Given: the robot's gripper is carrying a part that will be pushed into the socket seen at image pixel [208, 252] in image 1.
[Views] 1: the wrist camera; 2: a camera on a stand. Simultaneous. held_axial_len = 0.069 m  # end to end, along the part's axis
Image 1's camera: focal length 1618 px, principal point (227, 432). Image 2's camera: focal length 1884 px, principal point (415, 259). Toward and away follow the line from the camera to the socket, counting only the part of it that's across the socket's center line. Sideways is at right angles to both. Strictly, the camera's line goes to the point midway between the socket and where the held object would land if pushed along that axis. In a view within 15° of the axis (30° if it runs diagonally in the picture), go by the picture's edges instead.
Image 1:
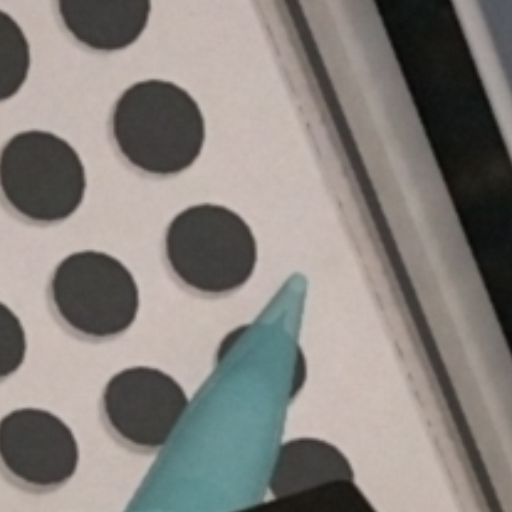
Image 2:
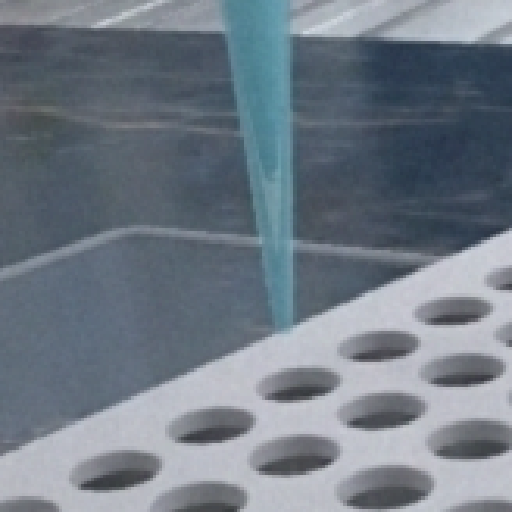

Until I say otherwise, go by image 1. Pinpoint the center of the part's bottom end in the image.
(298, 282)
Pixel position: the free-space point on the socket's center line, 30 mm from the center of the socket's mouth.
(126, 366)
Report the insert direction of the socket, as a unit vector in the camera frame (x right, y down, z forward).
[0.16, -0.34, 0.93]
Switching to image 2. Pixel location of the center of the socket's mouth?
(298, 383)
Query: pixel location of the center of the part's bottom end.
(284, 331)
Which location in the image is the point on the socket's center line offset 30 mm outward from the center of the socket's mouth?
(262, 61)
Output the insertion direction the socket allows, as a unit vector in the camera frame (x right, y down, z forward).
[0.08, 0.94, 0.34]
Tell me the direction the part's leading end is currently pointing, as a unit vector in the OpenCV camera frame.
[0.06, 0.94, 0.33]
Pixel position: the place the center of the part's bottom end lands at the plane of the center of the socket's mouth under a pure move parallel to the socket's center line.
(286, 352)
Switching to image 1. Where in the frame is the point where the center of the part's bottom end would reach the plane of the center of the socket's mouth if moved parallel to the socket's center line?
(301, 275)
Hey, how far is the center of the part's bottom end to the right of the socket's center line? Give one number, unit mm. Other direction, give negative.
7
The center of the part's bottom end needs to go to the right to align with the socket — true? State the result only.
no
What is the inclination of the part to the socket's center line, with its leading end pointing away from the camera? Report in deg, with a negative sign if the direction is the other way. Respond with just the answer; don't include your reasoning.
-1
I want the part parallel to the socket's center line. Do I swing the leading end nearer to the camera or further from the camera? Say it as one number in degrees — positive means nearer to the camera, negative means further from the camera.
-1
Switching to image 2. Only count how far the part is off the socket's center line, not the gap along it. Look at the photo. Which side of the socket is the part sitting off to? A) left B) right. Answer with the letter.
A
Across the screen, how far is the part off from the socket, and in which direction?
1 mm to the left
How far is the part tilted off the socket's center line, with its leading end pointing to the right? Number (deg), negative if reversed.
-1
